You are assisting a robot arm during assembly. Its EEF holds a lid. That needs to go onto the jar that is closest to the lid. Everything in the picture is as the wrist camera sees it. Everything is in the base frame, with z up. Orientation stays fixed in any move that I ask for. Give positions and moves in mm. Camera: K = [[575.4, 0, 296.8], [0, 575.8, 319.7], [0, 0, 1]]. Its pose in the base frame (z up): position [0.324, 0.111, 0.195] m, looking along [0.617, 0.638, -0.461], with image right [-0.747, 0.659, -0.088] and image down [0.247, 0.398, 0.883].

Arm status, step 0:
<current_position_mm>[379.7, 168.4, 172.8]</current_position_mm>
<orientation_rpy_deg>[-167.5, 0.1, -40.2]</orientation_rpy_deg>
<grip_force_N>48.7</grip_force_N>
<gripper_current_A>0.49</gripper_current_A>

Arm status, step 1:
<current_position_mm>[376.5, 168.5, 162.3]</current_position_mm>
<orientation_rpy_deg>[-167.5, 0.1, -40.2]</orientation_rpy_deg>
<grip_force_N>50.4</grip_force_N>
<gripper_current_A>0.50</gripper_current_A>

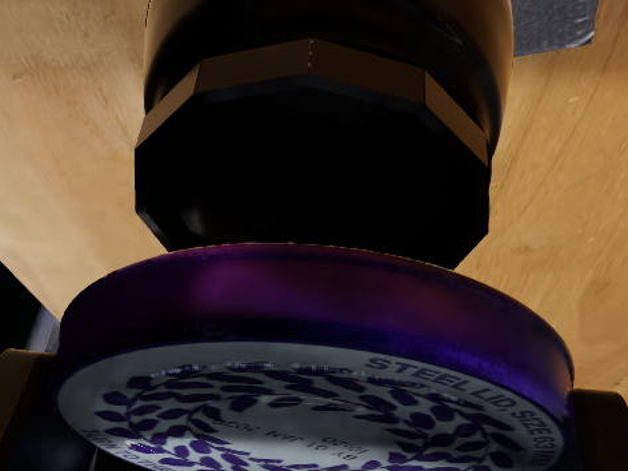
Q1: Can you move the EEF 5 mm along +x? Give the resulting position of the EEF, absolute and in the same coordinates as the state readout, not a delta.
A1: [381.5, 168.5, 162.3]

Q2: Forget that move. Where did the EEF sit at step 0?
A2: [379.7, 168.4, 172.8]
